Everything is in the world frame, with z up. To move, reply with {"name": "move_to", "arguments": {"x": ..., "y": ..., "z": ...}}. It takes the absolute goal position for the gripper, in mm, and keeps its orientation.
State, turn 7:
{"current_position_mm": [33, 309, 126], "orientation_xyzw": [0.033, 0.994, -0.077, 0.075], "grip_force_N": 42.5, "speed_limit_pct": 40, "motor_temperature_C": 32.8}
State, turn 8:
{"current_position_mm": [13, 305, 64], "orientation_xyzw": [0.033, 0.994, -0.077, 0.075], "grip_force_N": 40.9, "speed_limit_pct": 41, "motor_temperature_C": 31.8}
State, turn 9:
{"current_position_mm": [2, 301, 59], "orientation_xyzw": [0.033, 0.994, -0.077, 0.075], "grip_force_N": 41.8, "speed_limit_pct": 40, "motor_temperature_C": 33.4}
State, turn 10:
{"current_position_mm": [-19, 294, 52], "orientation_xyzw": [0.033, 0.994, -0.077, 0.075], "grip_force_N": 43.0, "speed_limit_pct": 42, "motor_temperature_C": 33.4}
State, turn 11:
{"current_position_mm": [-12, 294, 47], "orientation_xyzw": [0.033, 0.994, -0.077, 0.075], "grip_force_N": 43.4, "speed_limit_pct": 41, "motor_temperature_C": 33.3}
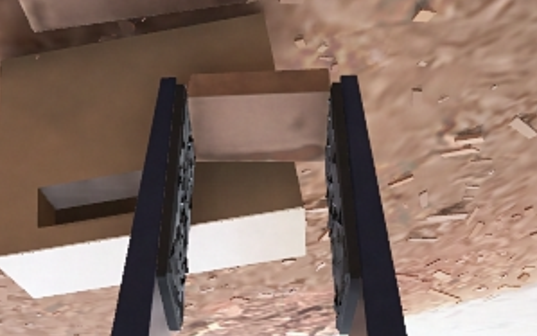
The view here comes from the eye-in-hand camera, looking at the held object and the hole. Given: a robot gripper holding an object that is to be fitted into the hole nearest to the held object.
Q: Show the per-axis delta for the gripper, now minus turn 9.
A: [-14, -7, -12]
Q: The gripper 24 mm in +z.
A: {"name": "move_to", "arguments": {"x": -12, "y": 294, "z": 71}}
